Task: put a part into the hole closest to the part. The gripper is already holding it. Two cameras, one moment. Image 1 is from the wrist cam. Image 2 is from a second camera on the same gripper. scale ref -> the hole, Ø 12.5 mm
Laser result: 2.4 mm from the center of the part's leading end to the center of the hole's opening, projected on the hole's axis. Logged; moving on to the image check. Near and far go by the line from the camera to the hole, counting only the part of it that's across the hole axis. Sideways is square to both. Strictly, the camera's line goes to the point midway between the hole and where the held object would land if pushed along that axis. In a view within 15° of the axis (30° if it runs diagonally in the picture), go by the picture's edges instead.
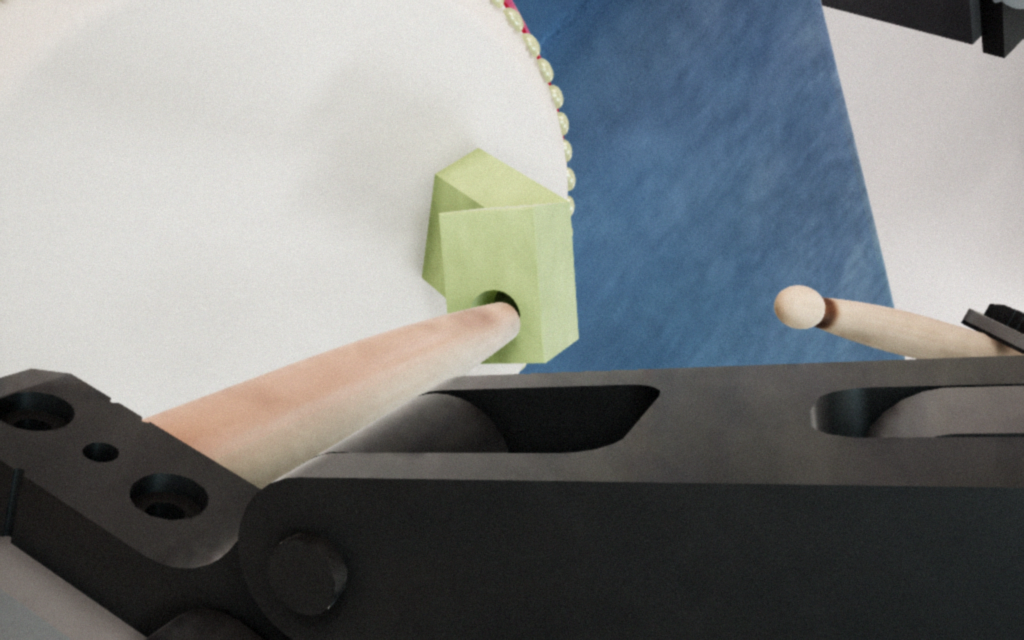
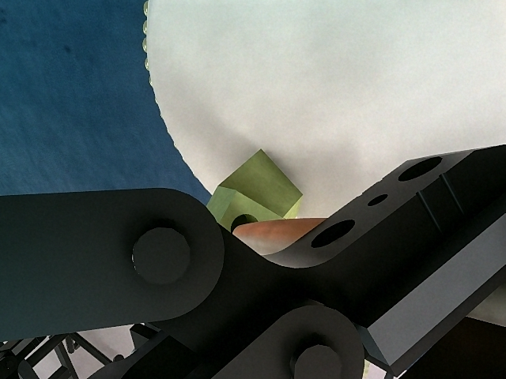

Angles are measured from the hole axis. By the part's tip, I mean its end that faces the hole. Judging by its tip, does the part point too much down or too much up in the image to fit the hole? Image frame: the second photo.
down

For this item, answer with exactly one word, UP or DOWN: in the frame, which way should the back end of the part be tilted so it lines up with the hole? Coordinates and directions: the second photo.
DOWN

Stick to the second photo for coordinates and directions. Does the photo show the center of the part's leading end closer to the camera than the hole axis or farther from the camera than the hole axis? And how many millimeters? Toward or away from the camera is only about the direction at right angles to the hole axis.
Closer, 0.8 mm

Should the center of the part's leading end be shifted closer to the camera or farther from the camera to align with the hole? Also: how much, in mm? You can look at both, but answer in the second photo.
Farther, 0.8 mm
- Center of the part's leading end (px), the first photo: (504, 320)
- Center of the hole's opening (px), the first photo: (494, 316)
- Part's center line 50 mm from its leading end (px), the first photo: (388, 374)
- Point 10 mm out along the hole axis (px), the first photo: (479, 323)
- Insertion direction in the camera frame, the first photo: [0.31, -0.16, 0.94]
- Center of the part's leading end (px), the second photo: (241, 236)
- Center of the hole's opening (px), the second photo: (245, 229)
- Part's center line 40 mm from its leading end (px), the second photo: (279, 241)
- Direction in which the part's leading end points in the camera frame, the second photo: [-0.33, 0.05, 0.94]
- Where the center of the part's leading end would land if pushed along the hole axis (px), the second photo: (240, 235)
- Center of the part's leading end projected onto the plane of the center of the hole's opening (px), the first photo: (507, 319)

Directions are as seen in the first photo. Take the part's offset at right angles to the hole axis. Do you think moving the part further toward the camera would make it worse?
Yes

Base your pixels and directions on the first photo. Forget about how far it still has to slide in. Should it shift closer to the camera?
No
